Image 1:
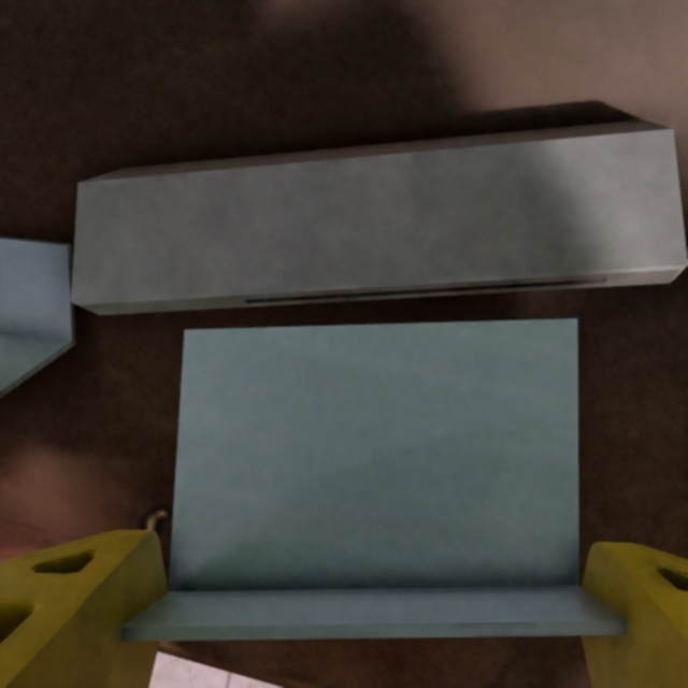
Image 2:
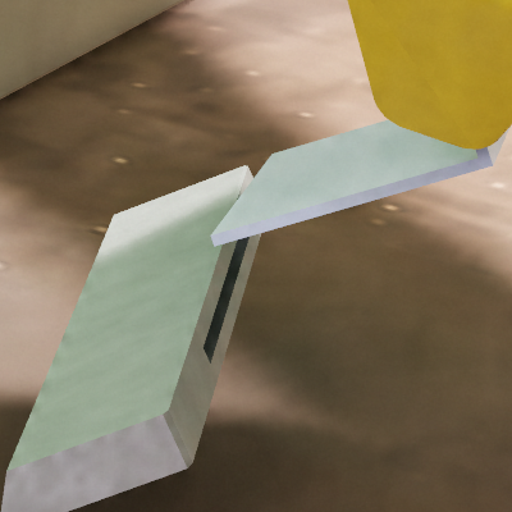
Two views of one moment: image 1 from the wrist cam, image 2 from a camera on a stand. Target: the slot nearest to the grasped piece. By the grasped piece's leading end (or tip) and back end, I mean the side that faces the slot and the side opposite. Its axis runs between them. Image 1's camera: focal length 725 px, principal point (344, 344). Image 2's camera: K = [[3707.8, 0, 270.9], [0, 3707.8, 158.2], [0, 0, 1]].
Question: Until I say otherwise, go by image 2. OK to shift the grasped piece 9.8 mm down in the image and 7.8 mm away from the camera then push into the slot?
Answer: No. Swing the grasped piece's back end 4 deg up in the image, pivoting on its leading end. Twist it 8 deg counterclockwise, as seen from its back end. Then make that move, and push it straight in.
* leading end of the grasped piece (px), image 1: (378, 324)
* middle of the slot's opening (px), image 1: (417, 291)
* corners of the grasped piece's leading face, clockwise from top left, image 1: (183, 329), (577, 318), (574, 320), (186, 331)
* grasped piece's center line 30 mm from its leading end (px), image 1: (384, 540)
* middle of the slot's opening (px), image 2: (230, 280)
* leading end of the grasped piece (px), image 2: (244, 197)
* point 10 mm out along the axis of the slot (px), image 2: (297, 255)
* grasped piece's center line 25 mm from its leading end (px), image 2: (419, 144)
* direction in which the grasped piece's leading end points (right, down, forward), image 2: [-0.94, 0.28, 0.19]
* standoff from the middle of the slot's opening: 7.7 mm
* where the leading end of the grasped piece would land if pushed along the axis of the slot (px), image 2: (192, 217)
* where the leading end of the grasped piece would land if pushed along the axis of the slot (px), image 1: (377, 273)
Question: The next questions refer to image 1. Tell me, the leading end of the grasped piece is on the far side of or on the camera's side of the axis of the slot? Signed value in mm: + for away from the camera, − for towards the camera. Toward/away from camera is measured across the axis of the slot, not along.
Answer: -11.1
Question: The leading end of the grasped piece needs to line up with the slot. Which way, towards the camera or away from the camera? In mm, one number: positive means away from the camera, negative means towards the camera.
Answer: 11.1
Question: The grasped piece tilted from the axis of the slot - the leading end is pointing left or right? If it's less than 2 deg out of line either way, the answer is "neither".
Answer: neither
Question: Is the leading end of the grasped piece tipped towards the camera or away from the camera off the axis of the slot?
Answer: towards
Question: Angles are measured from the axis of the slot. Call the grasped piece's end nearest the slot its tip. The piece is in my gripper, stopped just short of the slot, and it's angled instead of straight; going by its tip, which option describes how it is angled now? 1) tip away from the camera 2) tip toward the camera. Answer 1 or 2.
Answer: 2
